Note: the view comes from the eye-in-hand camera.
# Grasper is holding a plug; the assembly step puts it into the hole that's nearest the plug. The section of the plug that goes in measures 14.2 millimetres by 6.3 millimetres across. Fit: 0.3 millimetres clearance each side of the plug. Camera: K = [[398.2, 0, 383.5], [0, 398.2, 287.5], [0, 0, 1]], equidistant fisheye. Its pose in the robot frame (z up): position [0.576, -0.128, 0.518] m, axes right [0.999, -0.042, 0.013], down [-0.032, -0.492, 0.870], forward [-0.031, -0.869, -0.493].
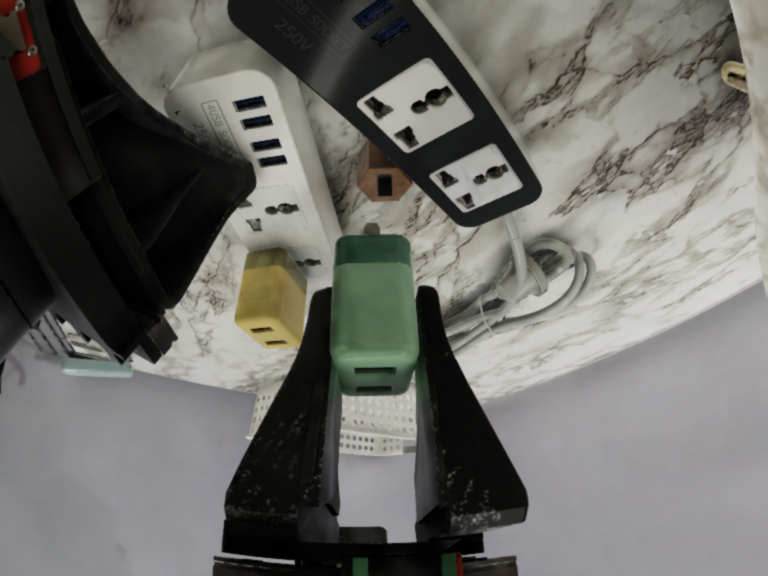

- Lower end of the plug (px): [371, 233]
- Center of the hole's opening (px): [384, 185]
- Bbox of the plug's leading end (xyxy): [365, 222, 378, 244]
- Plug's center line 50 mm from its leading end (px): [373, 347]
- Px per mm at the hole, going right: 2.1
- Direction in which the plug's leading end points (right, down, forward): [-0.03, -0.84, 0.54]
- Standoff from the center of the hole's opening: 36.3 mm
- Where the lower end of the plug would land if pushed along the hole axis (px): [372, 172]

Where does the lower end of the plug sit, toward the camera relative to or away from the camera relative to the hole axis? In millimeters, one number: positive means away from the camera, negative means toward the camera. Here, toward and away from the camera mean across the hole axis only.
-9.2

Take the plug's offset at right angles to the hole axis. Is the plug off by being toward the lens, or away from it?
Toward the lens, 9.2 mm.

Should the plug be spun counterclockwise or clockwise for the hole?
Counterclockwise

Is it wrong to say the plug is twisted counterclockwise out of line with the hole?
Yes

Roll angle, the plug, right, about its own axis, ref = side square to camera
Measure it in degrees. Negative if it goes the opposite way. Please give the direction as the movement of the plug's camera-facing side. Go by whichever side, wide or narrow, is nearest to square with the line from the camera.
1

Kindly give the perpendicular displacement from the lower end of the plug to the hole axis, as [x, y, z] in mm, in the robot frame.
[5.4, -9.4, 0.0]

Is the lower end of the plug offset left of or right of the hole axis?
Left

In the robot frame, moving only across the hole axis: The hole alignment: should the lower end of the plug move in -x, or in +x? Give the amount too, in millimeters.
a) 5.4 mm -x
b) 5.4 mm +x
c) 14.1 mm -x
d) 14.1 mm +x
b

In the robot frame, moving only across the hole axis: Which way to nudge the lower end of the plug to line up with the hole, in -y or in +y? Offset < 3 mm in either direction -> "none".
-y

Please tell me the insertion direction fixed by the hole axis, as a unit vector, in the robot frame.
[0.00, 0.00, -1.00]

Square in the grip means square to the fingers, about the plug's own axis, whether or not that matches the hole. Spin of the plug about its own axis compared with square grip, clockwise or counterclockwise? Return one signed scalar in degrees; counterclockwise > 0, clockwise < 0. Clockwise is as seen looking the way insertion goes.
-1

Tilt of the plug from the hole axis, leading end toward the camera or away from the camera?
Away

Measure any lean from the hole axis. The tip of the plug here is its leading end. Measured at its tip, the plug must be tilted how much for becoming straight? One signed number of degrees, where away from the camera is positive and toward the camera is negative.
-3°
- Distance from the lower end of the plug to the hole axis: 10.9 mm
